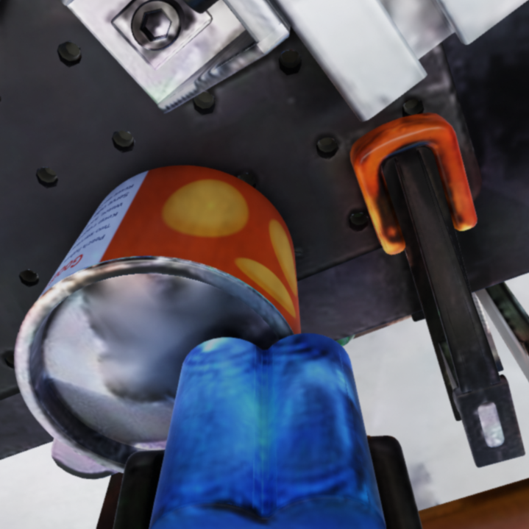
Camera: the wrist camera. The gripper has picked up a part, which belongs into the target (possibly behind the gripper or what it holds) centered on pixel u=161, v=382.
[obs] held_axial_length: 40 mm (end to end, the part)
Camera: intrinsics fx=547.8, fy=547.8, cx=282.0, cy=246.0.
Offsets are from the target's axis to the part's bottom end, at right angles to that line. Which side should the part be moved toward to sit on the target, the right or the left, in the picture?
left

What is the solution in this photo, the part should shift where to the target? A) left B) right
A
